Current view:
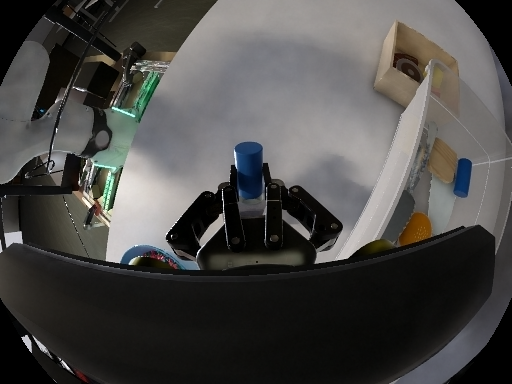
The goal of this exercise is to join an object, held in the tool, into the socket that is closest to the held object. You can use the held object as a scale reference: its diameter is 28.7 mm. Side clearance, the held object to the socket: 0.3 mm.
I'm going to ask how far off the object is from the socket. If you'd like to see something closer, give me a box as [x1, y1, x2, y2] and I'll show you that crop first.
[170, 130, 280, 240]
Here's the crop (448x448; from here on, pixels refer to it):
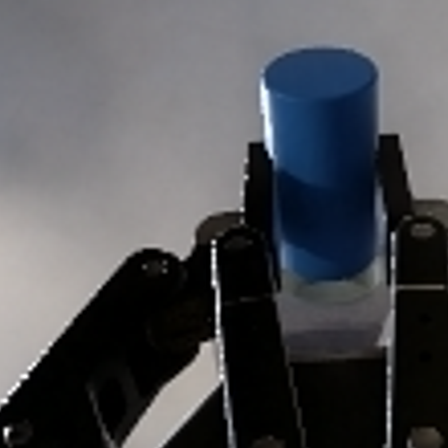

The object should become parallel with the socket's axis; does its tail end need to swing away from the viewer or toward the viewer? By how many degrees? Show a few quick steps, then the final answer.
If it were straight, the object would be seen about 62° from end-on
It's seen about 49° from end-on
Its tail end leans 62 - 49 = 13° toward the viewer, so its leading end points away from the viewer
Final answer: away, 13°

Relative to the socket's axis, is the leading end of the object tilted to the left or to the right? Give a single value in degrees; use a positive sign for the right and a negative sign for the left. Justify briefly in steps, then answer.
Leading end at [328, 250]
50 mm back along its center line: [320, 97]
If it were straight, that would be at [317, 81]
The difference has a component of 1.8 px to the right
At about 3.92 px/mm, that's 1.8 / 3.92 = 0.5 mm
Its tail end leans asin(0.5 / 50) = 1° that way, so its leading end points to the left
Final answer: -1

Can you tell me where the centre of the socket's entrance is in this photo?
[330, 274]

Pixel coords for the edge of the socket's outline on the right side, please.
[381, 271]

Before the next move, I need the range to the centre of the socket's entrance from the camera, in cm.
22.2 cm

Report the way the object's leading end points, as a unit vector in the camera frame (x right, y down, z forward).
[0.02, 0.76, 0.65]

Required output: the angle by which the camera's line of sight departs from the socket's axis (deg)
60°

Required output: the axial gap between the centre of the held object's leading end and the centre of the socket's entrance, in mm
5.7 mm

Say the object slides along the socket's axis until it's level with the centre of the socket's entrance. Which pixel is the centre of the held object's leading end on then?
[329, 267]

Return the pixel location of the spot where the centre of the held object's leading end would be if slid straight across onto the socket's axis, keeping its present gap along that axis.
[329, 257]
